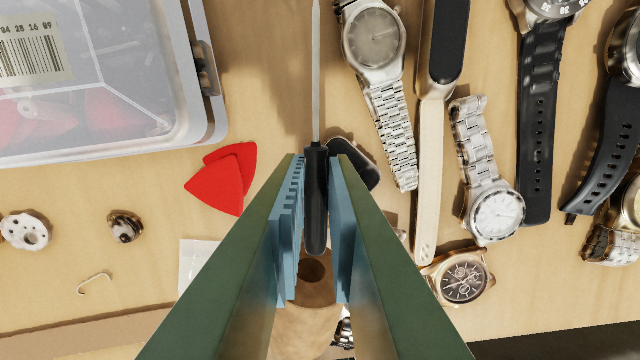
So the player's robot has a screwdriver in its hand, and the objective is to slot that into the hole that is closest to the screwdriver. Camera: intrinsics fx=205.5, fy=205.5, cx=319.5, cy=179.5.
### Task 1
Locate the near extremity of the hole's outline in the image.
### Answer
(307, 282)

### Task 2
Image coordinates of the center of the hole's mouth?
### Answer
(310, 269)

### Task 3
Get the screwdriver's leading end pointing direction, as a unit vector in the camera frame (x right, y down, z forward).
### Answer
[-0.01, 0.92, 0.39]

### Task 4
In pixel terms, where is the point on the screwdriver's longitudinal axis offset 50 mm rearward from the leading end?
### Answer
(315, 141)

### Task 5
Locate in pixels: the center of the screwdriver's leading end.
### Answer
(315, 250)

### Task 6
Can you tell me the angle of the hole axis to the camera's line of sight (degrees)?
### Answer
44°

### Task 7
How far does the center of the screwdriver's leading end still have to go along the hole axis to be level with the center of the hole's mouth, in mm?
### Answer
11.1 mm

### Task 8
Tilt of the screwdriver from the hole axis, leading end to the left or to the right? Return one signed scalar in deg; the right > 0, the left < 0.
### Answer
10

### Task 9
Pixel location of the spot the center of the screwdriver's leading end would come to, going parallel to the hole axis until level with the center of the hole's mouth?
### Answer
(311, 268)

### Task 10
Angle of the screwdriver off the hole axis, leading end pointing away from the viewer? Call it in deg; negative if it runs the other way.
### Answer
1

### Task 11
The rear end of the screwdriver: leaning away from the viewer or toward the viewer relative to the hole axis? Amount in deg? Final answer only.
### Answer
toward, 1°

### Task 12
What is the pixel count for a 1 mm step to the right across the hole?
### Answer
2.1

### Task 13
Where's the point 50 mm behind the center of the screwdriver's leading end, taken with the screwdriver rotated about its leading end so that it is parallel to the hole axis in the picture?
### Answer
(338, 143)
